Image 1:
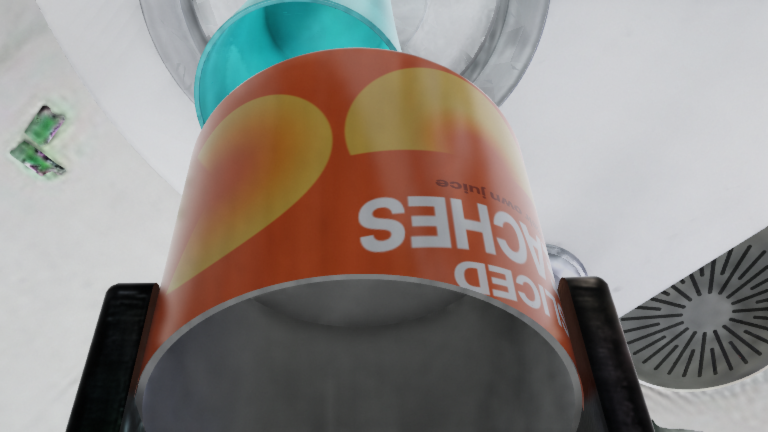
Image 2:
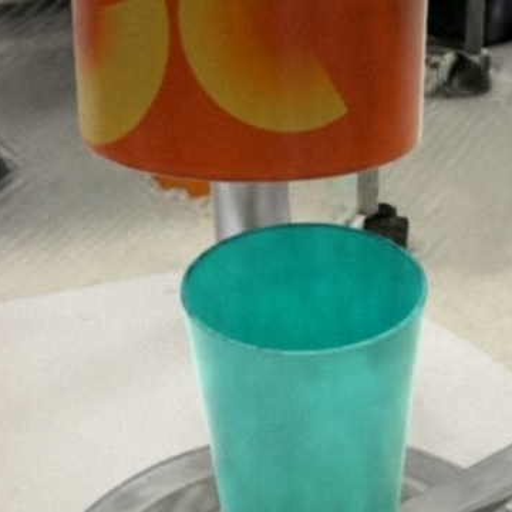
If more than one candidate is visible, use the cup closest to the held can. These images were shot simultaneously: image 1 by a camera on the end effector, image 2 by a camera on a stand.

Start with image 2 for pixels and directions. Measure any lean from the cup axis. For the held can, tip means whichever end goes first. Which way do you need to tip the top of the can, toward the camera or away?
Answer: toward

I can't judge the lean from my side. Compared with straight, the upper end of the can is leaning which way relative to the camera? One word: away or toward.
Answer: away

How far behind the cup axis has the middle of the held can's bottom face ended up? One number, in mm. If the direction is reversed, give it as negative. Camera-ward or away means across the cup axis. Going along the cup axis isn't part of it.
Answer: +11.5

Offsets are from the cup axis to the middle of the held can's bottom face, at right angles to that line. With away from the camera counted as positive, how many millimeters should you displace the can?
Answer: -11.5 mm

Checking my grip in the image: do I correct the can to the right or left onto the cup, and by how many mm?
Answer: Right, 9.0 mm

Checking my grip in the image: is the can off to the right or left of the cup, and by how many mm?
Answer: Left, 9.0 mm
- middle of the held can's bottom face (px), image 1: (358, 190)
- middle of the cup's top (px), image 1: (303, 105)
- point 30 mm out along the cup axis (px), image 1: (287, 169)
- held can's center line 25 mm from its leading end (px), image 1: (359, 281)
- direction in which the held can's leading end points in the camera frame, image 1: [-0.03, -0.66, 0.75]
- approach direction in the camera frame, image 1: [0.02, -0.52, 0.85]
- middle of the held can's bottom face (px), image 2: (252, 135)
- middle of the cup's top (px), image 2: (304, 282)
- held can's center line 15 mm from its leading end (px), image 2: (252, 58)
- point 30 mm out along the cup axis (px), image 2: (300, 144)
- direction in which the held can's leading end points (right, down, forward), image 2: [-0.02, 0.93, 0.37]
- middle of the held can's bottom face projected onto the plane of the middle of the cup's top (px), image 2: (258, 254)
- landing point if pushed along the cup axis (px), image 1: (363, 132)

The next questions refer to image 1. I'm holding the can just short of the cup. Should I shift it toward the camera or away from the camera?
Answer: I should shift it toward the camera.

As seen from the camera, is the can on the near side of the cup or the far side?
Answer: far
